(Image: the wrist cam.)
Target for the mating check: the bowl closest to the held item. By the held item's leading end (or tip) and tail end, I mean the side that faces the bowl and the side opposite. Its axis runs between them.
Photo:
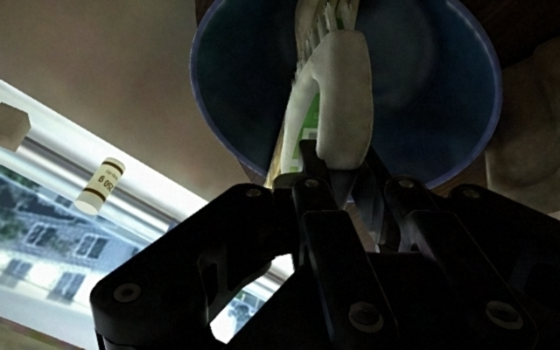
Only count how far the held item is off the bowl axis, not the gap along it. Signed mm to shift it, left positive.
-8 mm
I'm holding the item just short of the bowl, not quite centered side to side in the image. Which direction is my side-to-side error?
Leftward.
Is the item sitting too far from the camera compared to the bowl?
No
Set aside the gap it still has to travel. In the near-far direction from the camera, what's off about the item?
It's too near the camera.
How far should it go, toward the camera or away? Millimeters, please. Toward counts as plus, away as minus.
-33 mm
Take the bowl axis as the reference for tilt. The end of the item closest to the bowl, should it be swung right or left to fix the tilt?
It should be swung right.
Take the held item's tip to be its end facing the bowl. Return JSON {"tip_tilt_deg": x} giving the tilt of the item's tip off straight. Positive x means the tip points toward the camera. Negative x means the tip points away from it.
{"tip_tilt_deg": 6}
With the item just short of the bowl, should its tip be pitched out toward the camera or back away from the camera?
Back away from the camera
